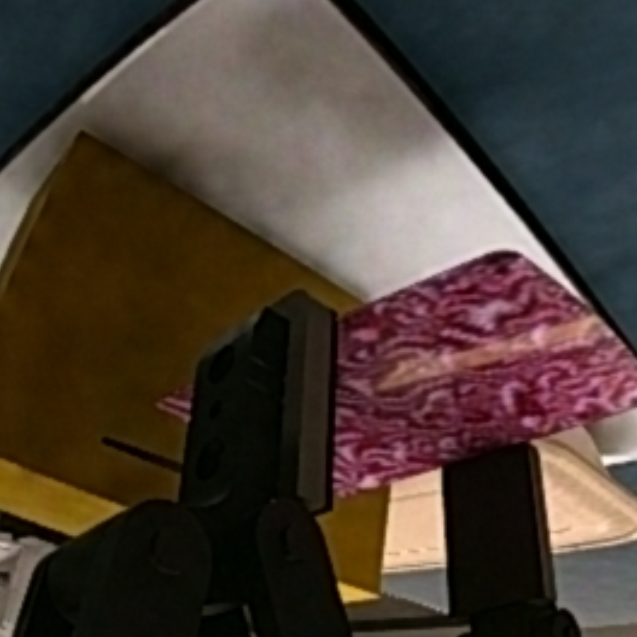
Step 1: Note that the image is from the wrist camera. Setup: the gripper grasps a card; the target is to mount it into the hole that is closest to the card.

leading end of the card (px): [252, 453]
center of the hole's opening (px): [200, 475]
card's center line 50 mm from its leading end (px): [422, 390]
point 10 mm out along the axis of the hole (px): [219, 467]
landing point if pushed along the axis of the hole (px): [191, 478]
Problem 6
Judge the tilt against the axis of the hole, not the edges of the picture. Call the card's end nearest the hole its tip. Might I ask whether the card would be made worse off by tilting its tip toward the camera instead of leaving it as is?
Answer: Yes
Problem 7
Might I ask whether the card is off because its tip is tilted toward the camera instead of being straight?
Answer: Yes
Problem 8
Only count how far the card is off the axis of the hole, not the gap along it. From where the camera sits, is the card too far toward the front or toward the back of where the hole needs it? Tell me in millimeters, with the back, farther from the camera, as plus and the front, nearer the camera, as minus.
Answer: -3 mm
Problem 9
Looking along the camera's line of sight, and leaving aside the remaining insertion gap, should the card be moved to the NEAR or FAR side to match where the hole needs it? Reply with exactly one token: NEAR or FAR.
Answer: FAR
